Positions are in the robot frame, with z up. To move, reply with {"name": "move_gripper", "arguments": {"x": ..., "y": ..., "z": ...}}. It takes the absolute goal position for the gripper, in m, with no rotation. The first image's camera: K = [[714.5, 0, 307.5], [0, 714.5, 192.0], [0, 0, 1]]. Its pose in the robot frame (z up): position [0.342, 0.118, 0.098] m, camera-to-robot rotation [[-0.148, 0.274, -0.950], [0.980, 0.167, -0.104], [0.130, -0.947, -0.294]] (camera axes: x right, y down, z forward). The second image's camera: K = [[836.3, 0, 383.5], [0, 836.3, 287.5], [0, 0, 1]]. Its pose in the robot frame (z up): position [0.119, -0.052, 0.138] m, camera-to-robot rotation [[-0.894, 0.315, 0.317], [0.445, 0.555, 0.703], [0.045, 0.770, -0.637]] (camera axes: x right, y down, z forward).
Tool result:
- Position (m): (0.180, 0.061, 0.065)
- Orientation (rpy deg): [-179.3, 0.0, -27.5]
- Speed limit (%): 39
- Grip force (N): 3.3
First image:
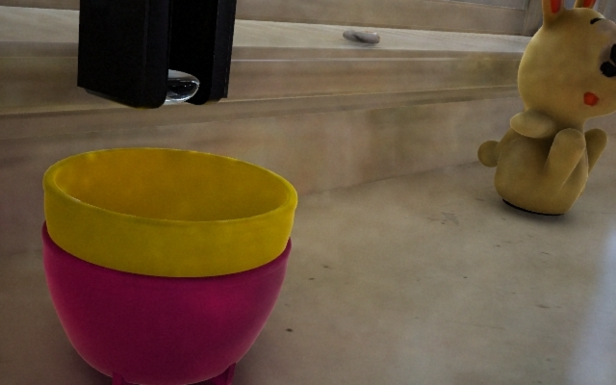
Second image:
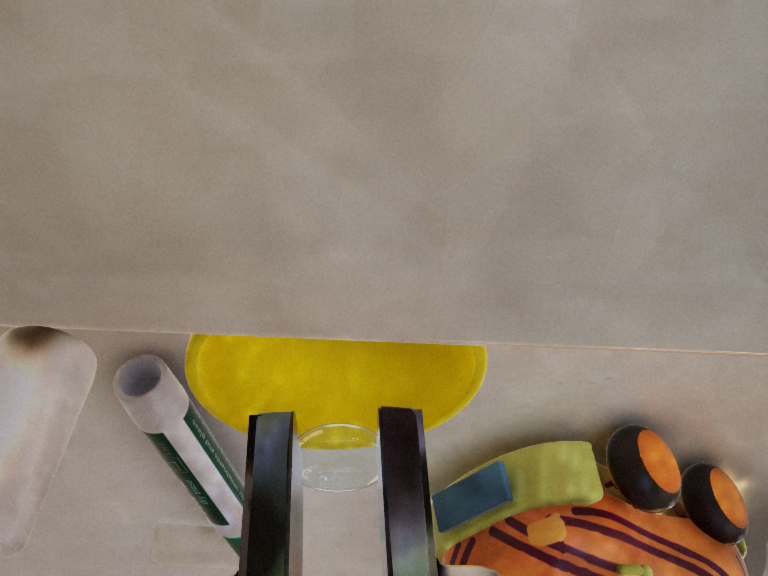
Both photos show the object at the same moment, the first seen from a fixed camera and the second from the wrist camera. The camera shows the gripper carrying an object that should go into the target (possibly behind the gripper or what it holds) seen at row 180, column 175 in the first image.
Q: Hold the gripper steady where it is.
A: {"name": "move_gripper", "arguments": {"x": 0.180, "y": 0.061, "z": 0.065}}
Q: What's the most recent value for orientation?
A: [-179.3, 0.0, -27.5]
